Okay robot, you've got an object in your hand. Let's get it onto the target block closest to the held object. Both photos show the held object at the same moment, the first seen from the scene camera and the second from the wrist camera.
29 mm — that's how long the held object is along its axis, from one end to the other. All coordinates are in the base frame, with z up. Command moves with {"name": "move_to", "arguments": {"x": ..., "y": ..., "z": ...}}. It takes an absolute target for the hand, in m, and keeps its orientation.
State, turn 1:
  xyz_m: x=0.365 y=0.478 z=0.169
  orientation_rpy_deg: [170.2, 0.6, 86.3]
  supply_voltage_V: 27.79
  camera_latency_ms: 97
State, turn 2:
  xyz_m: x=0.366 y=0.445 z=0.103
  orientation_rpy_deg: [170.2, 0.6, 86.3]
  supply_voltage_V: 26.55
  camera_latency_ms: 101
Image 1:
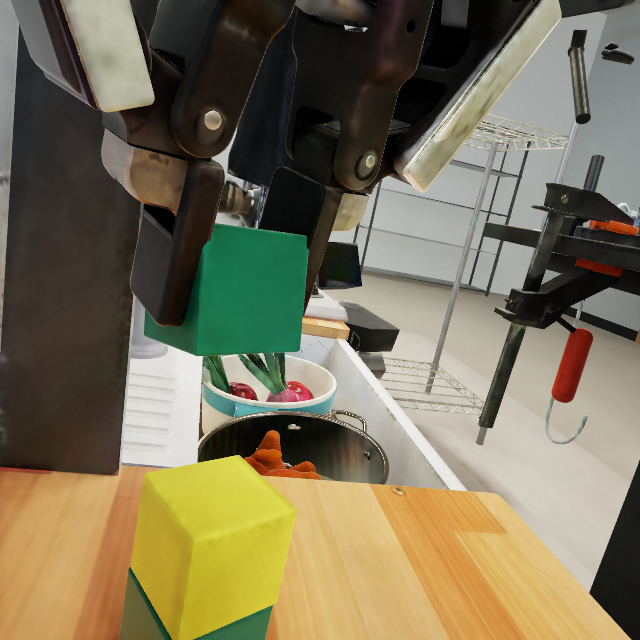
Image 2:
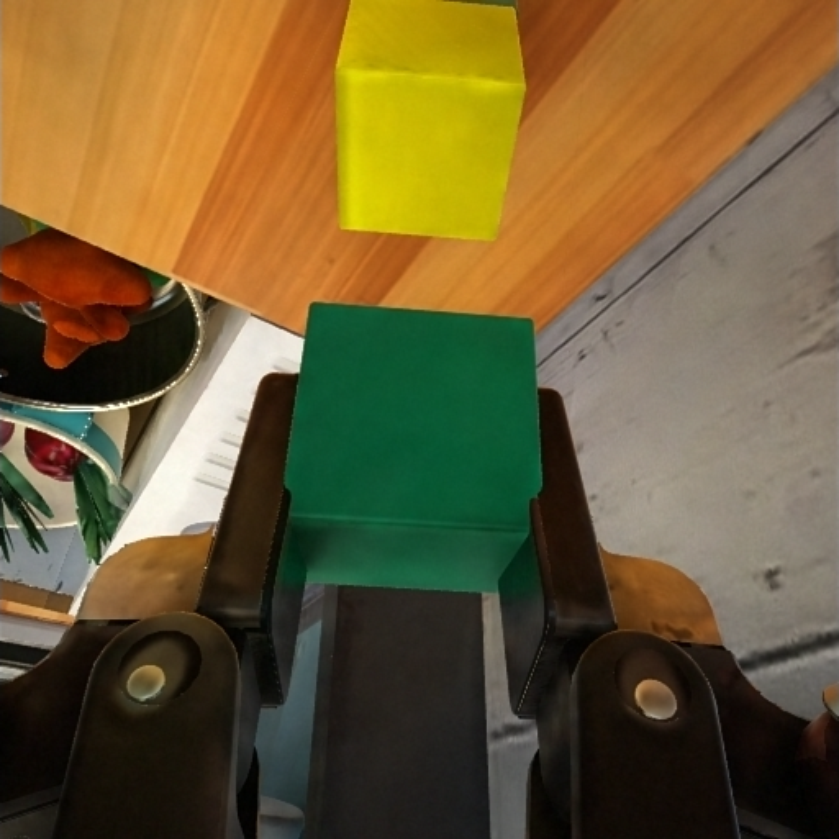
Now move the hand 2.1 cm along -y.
{"name": "move_to", "arguments": {"x": 0.366, "y": 0.424, "z": 0.103}}
